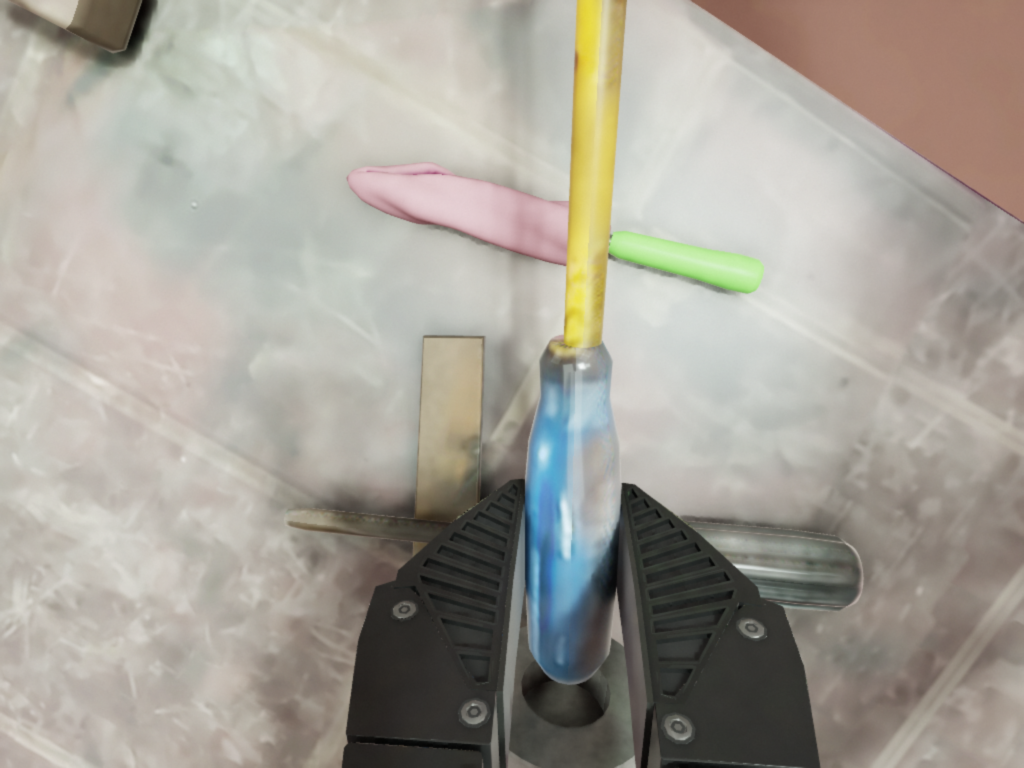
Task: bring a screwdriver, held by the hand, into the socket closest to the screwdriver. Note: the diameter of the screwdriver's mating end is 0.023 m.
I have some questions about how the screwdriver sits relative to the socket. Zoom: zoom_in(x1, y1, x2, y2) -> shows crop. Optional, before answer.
zoom_in(360, 378, 750, 768)
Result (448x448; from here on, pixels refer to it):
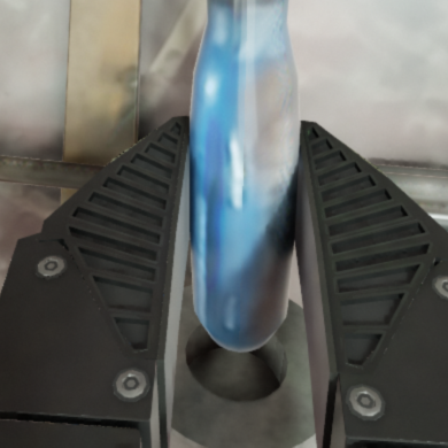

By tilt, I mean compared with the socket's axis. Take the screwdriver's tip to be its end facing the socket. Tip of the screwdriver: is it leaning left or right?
Right.

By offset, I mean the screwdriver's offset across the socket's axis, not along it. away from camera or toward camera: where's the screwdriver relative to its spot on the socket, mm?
away from camera, 3 mm

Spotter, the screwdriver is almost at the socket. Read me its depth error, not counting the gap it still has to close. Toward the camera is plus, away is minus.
-3 mm

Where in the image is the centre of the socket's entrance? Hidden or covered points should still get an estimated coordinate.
[236, 355]

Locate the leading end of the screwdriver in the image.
[239, 330]

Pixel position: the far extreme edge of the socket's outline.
[241, 316]

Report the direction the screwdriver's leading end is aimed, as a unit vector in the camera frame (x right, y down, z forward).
[0.01, 0.93, 0.36]

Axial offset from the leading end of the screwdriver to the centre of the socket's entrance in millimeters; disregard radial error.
5 mm

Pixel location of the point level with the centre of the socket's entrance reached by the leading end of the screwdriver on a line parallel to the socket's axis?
[237, 345]

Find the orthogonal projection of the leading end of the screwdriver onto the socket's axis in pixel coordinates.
[238, 340]
